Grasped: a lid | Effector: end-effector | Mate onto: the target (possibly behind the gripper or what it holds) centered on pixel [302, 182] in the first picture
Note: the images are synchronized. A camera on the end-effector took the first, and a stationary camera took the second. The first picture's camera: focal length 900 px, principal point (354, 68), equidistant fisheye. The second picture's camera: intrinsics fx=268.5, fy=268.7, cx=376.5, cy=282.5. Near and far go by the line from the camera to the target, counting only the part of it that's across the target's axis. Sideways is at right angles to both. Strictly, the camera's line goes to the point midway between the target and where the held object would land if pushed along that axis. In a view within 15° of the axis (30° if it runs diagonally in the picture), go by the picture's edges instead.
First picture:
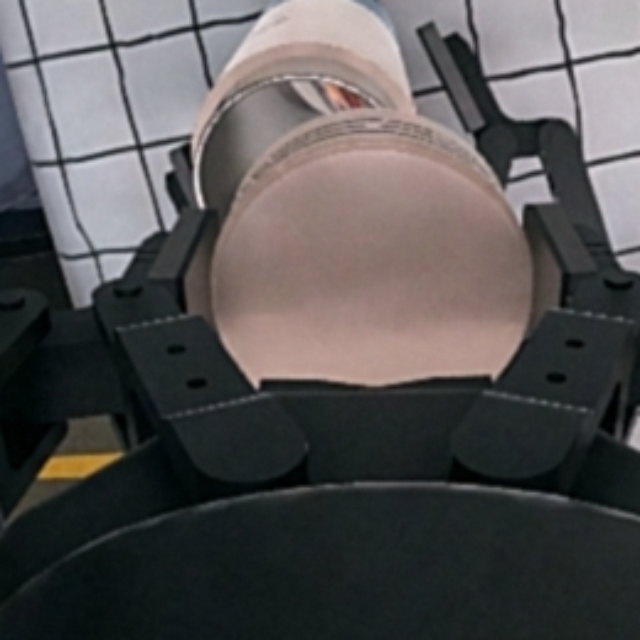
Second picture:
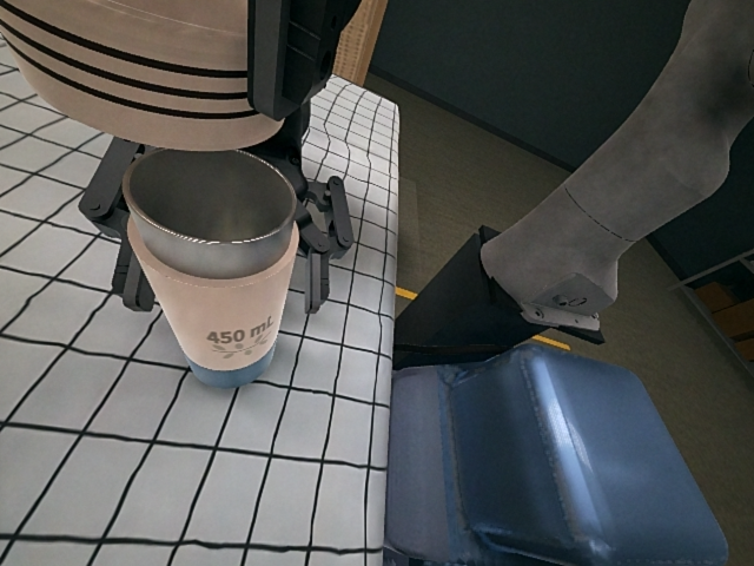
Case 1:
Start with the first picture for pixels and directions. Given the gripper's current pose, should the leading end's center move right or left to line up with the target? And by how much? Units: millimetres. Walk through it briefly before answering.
Leading end at (370, 248), target at (302, 182)
Gap along the axis ≈ 25.9 mm
Pushed straight on, it lands at (368, 206)
Its miss has a component of 66.9 px right
Scale that way ≈ 4.07 px/mm
Offset = 66.9 / 4.07 = 16.4 mm
So: left, 16.4 mm
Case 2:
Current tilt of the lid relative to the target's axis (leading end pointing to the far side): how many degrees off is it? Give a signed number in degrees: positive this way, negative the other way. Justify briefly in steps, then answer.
Leading end at (370, 248)
20 mm back along its center line: (371, 284)
If it were straight, that would be at (372, 288)
The difference has a component of 4.1 px to the near side
At about 4.48 px/mm, that's 4.1 / 4.48 = 0.9 mm
Its tail end leans asin(0.9 / 20) = 3° that way, so its leading end points to the far side
So: 3
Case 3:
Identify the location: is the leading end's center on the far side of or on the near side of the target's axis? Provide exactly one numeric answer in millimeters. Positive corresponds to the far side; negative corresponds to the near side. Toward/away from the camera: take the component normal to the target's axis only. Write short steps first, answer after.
The first picture: leading end at (370, 248), target at (302, 182)
The second picture: leading end at (176, 83), target at (220, 187)
Let g be the gap along the axis, d the offset away from the first picture's camera, and s the offset to the right in the first picture
s ≈ 16.4 mm
In the first picture it looks 12.0 mm out along the axis: 0.34 g + 0.94 d - 0.1 s = 12.0
In the second picture it looks 29.2 mm out along the axis: 0.78 g + 0.49 d + 0.4 s = 29.2
Solving: g = 25.8 mm, d = 5.2 mm
So: 5.2
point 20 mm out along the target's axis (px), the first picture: (298, 212)
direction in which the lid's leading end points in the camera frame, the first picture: [0.00, -0.17, 0.99]
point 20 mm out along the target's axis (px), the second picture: (216, 135)
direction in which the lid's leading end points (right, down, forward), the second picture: [-0.36, 0.52, 0.78]
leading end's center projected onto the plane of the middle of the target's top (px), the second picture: (189, 159)
